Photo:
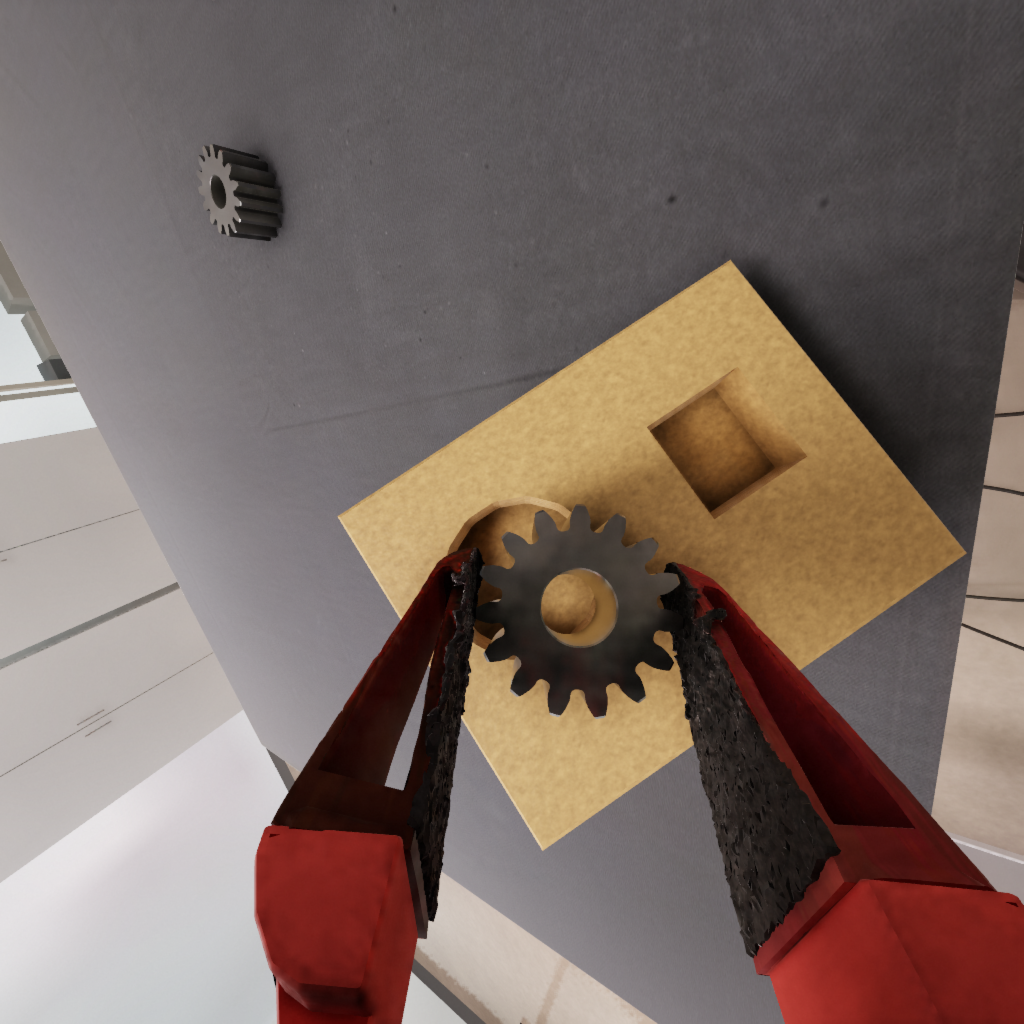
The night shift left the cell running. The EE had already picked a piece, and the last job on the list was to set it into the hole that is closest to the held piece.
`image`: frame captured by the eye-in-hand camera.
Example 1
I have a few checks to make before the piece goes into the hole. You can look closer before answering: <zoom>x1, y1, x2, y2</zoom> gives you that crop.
<zoom>340, 480, 710, 850</zoom>
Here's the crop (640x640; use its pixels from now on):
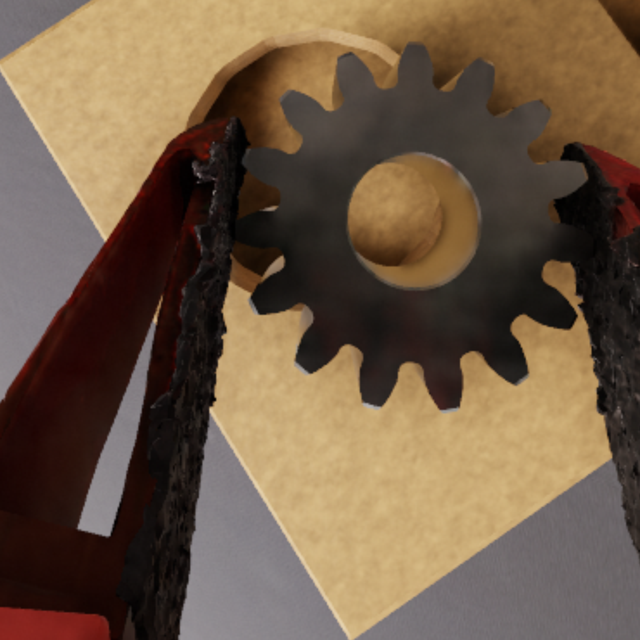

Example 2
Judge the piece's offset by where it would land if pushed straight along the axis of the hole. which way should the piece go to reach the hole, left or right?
left

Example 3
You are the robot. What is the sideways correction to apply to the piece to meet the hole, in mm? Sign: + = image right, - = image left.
-10.8 mm

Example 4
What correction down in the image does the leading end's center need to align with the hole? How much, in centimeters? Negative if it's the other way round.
-0.66

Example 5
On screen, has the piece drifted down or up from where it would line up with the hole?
Down

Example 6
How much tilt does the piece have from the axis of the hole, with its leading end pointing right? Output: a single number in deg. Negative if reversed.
-1

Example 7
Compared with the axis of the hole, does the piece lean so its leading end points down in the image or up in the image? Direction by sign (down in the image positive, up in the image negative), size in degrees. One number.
4

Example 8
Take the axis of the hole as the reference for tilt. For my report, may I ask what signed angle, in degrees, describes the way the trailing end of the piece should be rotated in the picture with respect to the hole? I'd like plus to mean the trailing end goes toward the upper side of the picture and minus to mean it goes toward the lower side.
-4°

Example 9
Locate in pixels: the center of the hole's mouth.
[319, 167]

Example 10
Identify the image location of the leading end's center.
[391, 214]

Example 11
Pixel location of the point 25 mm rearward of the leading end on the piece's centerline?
[413, 219]

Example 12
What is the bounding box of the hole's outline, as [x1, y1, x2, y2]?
[179, 28, 459, 311]

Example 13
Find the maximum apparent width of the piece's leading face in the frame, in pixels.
289 px

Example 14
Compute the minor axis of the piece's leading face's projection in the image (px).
278 px

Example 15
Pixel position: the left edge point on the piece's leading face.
[249, 213]

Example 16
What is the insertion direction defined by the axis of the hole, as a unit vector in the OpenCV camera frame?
[0.03, 0.11, 0.99]

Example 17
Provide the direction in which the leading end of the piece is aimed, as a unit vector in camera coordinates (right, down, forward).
[0.02, 0.19, 0.98]

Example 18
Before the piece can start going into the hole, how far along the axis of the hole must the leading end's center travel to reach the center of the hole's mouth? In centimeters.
Unclear when looking along the axis: roughly 0.00 to 1.00 cm. A look from the side would help.

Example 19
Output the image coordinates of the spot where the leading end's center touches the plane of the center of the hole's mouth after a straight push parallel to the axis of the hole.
[387, 210]

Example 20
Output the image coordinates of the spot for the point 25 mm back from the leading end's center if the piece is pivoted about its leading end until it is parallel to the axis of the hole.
[411, 235]
